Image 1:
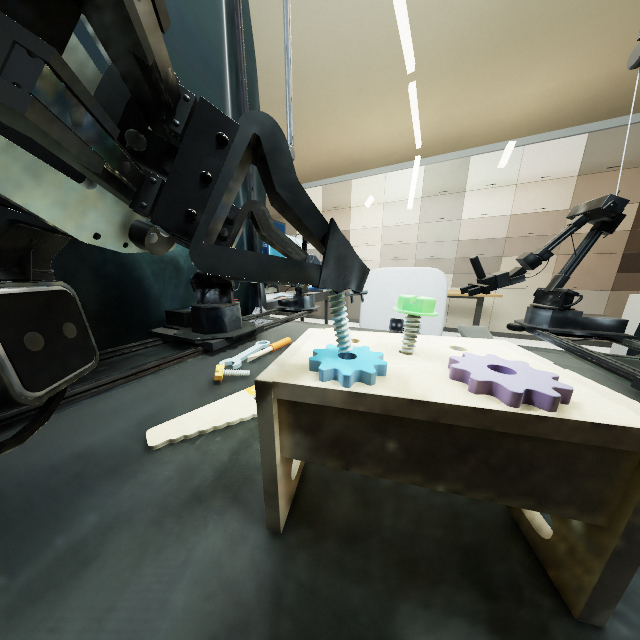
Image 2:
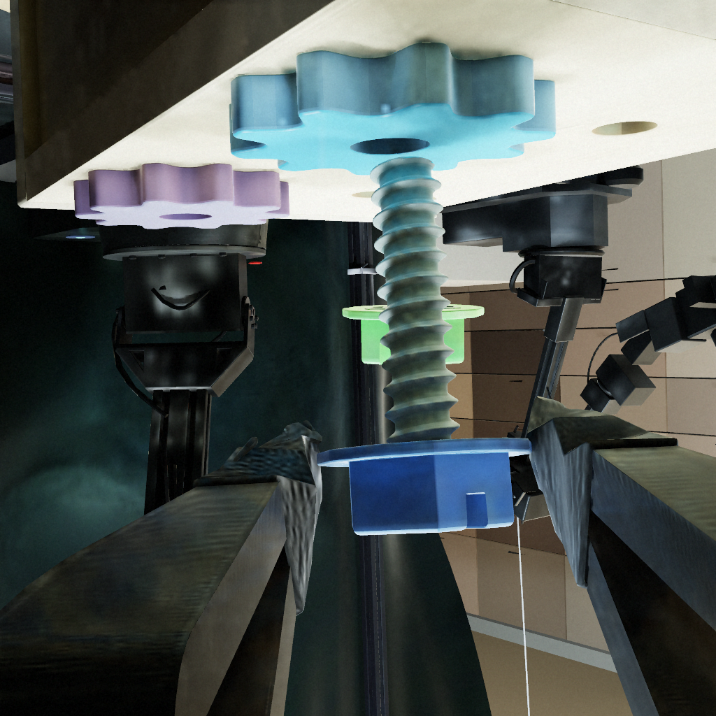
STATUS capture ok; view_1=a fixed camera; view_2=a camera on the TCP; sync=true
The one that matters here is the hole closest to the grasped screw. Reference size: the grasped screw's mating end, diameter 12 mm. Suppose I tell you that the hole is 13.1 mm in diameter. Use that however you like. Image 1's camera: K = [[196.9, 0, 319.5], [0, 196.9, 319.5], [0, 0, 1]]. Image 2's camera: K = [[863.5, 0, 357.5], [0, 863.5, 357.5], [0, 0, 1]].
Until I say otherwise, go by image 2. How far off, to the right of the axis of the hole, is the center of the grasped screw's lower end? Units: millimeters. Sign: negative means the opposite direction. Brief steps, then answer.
Leading end at (401, 165), hole at (389, 146)
Gap along the axis ≈ 3.3 mm
Pushed straight in, it lands at (400, 146)
Its miss has a component of 11.1 px to the right
Scale that way ≈ 6.0 px/mm
Offset = 11.1 / 6.0 = 1.8 mm
So: +1.8
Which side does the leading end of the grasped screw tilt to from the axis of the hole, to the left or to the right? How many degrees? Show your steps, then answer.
Leading end at (401, 165)
50 mm back along its center line: (422, 467)
If it were straight, that would be at (411, 463)
The difference has a component of 10.2 px to the right
At about 6.14 px/mm, that's 10.2 / 6.14 = 1.7 mm
Its rear end leans asin(1.7 / 50) = 2° that way, so its leading end points to the left
So: left, 2 degrees
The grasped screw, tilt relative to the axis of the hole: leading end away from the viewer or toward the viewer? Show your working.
If it were straight, the grasped screw would be seen about 80° from end-on
It's seen about 68° from end-on
Its rear end leans 80 - 68 = 12° toward the viewer, so its leading end points away from the viewer
So: away
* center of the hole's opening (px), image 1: (347, 355)
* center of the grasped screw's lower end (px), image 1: (345, 350)
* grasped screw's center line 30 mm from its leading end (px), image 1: (338, 309)
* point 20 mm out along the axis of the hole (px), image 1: (348, 328)
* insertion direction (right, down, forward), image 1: [0.00, 0.98, 0.22]
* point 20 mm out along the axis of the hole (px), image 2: (393, 266)
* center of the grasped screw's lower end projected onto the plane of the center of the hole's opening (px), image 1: (345, 354)
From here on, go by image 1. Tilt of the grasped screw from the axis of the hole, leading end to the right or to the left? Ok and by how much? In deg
right, 11 degrees
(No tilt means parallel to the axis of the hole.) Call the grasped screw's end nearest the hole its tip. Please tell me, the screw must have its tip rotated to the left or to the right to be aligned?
To the left.
